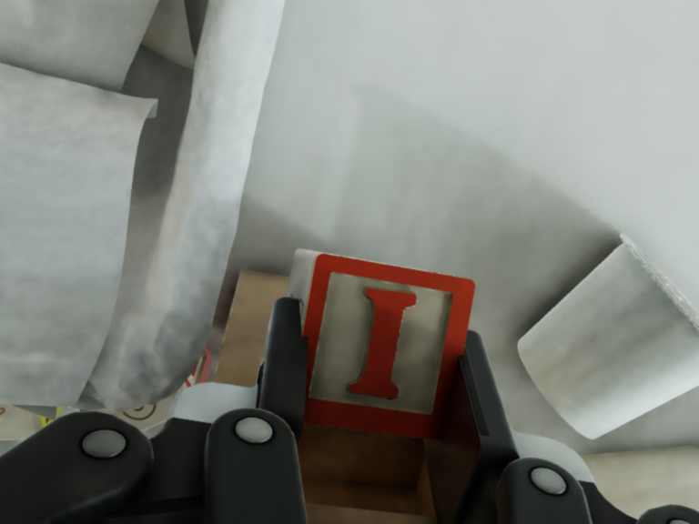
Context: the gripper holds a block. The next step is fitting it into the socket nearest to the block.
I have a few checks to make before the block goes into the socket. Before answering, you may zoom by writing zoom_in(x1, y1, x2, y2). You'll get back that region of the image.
zoom_in(170, 134, 560, 524)
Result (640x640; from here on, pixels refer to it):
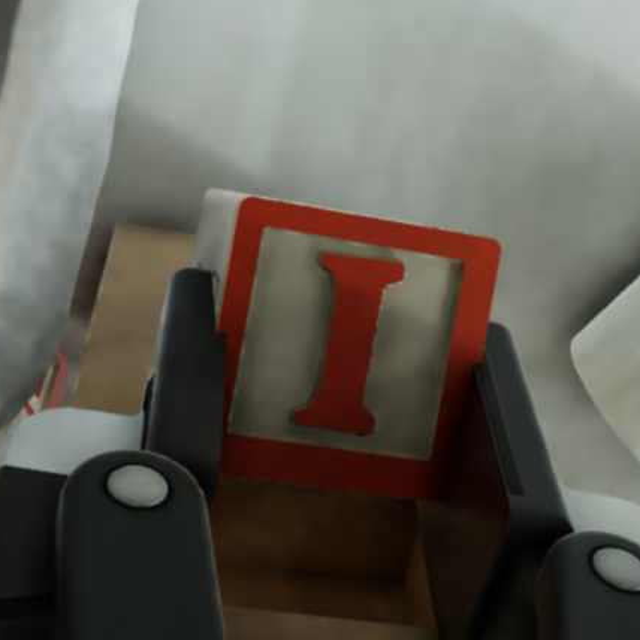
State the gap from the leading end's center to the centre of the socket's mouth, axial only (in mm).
6.6
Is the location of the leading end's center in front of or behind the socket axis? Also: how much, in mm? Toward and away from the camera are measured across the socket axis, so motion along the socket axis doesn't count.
4.5 mm behind
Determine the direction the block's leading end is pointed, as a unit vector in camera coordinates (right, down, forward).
[-0.17, 0.98, 0.01]
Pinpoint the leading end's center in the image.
x=298, y=454
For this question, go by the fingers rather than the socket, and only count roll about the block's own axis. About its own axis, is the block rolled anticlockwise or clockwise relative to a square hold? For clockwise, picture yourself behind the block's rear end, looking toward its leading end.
anticlockwise
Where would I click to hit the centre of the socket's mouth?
x=326, y=531
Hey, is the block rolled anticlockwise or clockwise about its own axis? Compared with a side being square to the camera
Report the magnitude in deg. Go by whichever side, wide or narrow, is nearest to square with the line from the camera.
14 degrees anticlockwise
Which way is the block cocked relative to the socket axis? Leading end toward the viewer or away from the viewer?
toward
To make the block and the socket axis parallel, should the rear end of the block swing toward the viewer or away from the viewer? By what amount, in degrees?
18 degrees toward
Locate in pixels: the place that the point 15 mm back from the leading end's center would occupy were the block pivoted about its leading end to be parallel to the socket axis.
x=320, y=341
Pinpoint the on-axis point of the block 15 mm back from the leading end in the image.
x=320, y=330
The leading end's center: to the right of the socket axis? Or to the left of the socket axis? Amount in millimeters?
5.1 mm left
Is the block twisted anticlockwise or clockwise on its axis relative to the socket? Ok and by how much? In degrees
6 degrees anticlockwise
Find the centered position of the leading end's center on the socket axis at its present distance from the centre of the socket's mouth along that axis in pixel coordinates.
x=336, y=482
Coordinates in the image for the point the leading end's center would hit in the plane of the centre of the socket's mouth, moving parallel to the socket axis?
x=289, y=501
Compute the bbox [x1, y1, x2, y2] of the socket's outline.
[195, 446, 476, 633]
